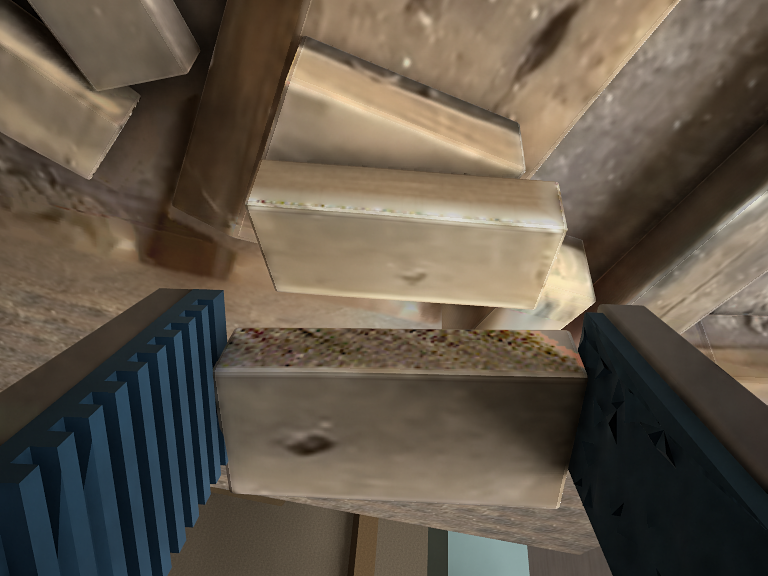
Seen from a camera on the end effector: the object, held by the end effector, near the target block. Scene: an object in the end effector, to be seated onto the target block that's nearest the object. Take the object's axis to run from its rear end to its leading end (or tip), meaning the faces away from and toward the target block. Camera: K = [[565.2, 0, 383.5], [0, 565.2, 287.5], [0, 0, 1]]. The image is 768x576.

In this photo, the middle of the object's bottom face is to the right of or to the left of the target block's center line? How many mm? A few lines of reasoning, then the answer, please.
Leading end at (394, 390), target block at (402, 262)
Gap along the axis ≈ 26.2 mm
Pushed straight on, it lands at (403, 260)
Its miss has a component of 1.4 px to the right
Scale that way ≈ 5.63 px/mm
Offset = 1.4 / 5.63 = 0.2 mm
=> 0.2 mm right
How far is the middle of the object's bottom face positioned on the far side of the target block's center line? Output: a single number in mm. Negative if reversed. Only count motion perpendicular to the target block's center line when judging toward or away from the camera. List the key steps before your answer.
Leading end at (394, 390), target block at (402, 262)
Gap along the axis ≈ 26.2 mm
Pushed straight on, it lands at (403, 260)
Its miss has a component of 2.1 px nearer to the camera
Scale that way ≈ 3.82 px/mm
Offset = 2.1 / 3.82 = 0.5 mm
=> -0.5
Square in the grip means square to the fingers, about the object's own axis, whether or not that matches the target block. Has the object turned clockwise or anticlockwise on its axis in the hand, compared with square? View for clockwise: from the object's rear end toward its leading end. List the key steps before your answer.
Across its leading end, its midline runs from (238, 385) to (557, 395)
Square in the fingers, that would run from (237, 381) to (557, 399)
So it's rolled about 2° anticlockwise
=> Anticlockwise
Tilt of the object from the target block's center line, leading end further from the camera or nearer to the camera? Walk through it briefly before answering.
If it were straight, the object would be seen about 60° from end-on
It's seen about 41° from end-on
Its rear end leans 60 - 41 = 19° nearer to the camera, so its leading end points further from the camera
=> Further
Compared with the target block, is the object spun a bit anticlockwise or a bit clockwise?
anticlockwise
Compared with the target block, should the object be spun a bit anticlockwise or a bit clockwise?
clockwise
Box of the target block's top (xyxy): [244, 204, 571, 312]
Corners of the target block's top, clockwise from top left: (244, 204), (571, 223), (538, 312), (265, 294)
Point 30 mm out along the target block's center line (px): (391, 415)
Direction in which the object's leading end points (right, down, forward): [0.07, -0.51, 0.86]
